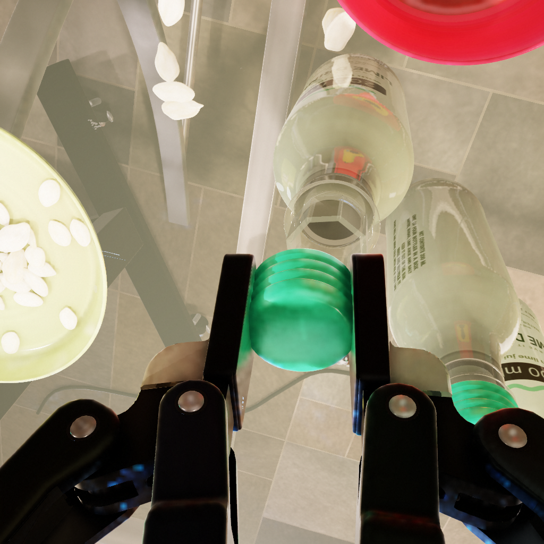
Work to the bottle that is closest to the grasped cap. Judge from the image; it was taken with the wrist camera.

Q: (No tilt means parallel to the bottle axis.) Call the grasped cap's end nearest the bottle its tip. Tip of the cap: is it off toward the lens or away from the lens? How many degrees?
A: Toward the lens, 8.0°
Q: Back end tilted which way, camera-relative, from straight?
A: Away from the camera.
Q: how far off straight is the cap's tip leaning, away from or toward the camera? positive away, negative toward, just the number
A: -8.0°
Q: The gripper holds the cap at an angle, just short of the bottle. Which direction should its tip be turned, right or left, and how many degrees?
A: Right, 6.1 degrees
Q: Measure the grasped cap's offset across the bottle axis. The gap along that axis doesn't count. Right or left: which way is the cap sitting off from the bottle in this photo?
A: left
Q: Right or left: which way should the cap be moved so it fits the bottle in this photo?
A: right
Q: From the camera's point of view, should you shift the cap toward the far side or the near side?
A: The near side
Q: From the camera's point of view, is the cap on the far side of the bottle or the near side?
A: The far side
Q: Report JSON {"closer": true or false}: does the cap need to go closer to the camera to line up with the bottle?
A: {"closer": true}
